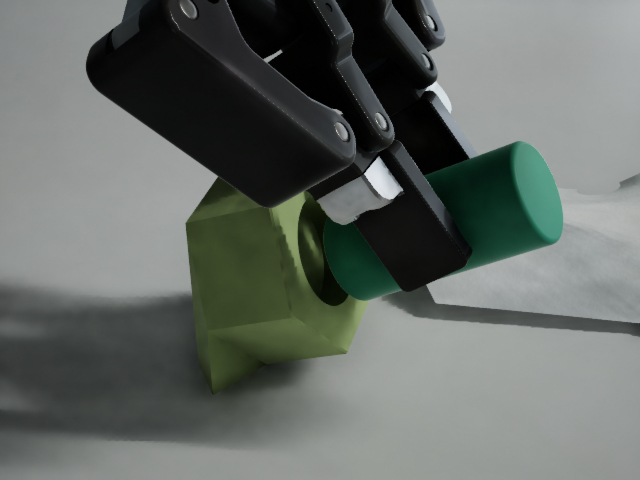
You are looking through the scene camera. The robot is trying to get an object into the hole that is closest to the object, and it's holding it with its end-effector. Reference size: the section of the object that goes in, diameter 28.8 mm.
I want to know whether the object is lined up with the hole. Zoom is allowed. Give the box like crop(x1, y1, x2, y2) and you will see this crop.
crop(230, 70, 590, 430)
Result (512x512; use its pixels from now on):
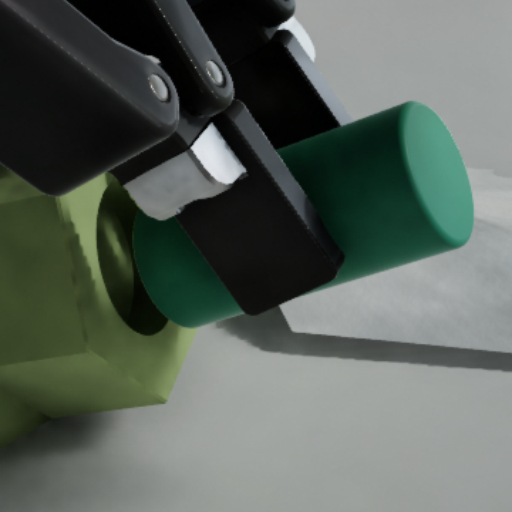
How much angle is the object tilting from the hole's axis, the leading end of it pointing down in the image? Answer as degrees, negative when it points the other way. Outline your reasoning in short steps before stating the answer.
Leading end at x=171, y=262
50 mm back along its center line: x=386, y=189
If it were straight, that would be at x=401, y=221
The difference has a component of 33.3 px up in the image
At about 5.26 px/mm, that's 33.3 / 5.26 = 6.3 mm
Its back end leans asin(6.3 / 50) = 7° that way, so its leading end points down in the image
Final answer: +7
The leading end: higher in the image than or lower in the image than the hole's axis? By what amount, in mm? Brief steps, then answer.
Leading end at x=171, y=262, hole at x=138, y=255
Gap along the axis ≈ 4.8 mm
Pushed straight in, it lands at x=151, y=266
Its miss has a component of 12.9 px down in the image
Scale that way ≈ 4.83 px/mm
Offset = 12.9 / 4.83 = 2.7 mm
Final answer: lower, 2.7 mm
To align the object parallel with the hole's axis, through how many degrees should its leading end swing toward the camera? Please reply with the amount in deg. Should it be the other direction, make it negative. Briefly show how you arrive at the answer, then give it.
If it were straight, the object would be seen about 63° from end-on
It's seen about 59° from end-on
Its back end leans 63 - 59 = 4° toward the camera, so its leading end points away from the camera
Final answer: +4
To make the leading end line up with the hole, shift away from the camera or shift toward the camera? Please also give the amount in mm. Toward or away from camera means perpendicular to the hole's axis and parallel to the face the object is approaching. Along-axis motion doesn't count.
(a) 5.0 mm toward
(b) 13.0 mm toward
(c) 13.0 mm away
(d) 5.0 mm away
a
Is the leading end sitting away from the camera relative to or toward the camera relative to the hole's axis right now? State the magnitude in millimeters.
away, 5.0 mm
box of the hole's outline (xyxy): [96, 176, 176, 335]
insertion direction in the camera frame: [-0.86, 0.17, 0.48]
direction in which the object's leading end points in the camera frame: [-0.80, 0.28, 0.54]
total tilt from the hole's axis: 8 degrees
